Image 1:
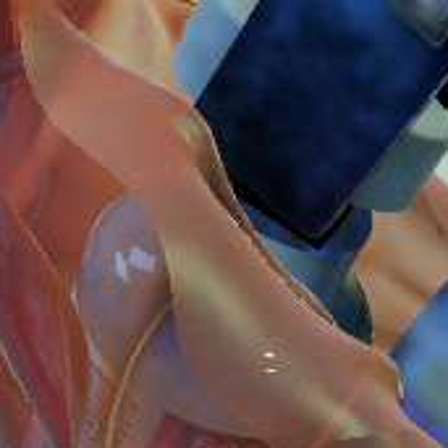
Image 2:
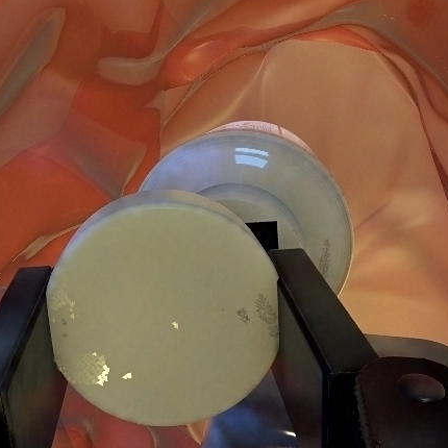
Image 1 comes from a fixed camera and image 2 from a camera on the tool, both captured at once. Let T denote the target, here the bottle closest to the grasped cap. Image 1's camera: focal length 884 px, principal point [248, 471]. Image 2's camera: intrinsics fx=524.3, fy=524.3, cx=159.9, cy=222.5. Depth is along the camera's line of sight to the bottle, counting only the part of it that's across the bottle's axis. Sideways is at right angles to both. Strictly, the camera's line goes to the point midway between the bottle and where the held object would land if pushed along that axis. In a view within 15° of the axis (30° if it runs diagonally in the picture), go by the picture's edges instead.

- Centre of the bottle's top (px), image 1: [288, 187]
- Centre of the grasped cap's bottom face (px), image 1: [297, 127]
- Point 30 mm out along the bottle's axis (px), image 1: [376, 14]
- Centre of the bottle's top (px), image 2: [227, 273]
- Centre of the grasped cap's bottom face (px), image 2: [163, 295]
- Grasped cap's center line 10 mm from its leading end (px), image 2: [164, 318]
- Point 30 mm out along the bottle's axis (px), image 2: [211, 336]
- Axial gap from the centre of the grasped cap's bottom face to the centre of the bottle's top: 15.0 mm
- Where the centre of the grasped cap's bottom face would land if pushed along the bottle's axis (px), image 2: [178, 270]
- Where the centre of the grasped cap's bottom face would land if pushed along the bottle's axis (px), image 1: [257, 209]
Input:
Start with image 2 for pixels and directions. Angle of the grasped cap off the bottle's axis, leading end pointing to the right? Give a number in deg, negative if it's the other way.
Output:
-11
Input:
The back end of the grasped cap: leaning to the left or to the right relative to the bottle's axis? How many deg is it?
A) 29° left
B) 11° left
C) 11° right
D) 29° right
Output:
C
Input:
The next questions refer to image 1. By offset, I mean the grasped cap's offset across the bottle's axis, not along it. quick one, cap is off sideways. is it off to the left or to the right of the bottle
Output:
to the left
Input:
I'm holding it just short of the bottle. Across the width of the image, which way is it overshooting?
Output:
To the left.
